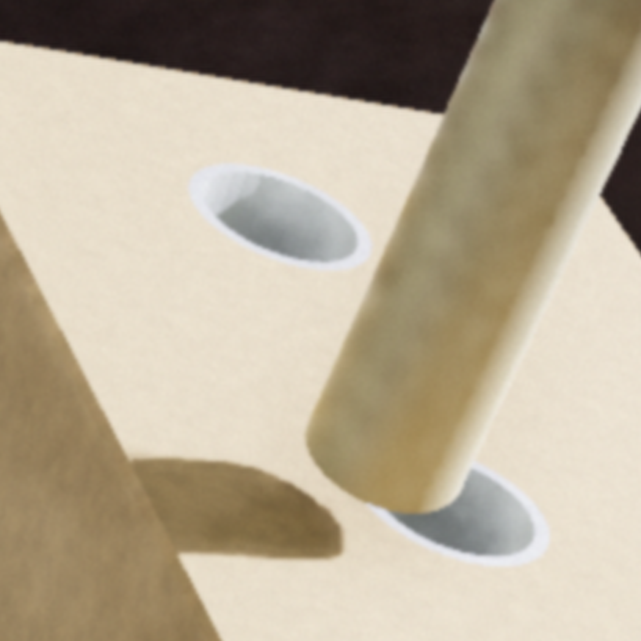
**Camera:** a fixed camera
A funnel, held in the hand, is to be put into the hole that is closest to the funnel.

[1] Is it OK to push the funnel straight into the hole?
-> No. Swing the funnel's tail end 8° away from the camera, pivoting on its leading end. Move the funnel 4.9 mm right and 7.0 mm away from the camera. Then push it straight in.
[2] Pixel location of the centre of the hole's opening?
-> (452, 504)
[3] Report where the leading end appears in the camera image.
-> (384, 456)
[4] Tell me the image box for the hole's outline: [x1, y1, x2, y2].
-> [368, 452, 534, 556]
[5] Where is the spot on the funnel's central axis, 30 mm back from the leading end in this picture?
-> (562, 66)
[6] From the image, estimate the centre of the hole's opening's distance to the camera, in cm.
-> 29.4 cm
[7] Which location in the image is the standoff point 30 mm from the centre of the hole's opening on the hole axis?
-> (632, 94)
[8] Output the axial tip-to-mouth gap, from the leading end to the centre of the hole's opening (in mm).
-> 4.8 mm
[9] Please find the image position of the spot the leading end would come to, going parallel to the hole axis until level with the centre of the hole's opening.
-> (356, 521)
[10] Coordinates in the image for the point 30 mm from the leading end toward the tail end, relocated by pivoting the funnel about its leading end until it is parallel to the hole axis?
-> (566, 31)
